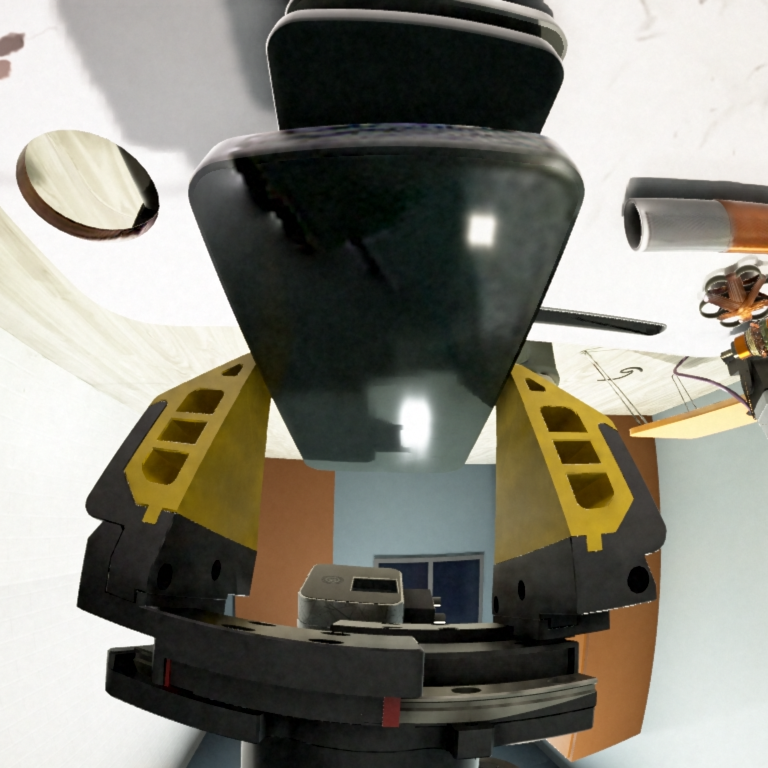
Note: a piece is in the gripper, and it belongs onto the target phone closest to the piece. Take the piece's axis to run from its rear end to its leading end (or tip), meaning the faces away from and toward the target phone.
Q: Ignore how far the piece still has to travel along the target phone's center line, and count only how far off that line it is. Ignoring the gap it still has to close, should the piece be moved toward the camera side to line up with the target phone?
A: Yes
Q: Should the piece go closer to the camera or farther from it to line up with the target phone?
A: Closer
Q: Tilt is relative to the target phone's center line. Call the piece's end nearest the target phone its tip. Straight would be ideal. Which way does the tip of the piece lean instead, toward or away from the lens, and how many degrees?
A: Away from the lens, 14°
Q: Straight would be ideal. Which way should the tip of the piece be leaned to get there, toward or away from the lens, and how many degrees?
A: Toward the lens, 14°
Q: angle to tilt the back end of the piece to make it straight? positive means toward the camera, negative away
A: -14°
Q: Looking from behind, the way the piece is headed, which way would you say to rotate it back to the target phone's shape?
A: Clockwise.
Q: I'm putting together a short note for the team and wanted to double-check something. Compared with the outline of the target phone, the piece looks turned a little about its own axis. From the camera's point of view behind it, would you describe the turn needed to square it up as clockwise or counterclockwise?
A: Clockwise
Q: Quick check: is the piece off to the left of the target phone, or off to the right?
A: It's off to the left.
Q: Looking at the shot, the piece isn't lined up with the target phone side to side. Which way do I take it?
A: Right
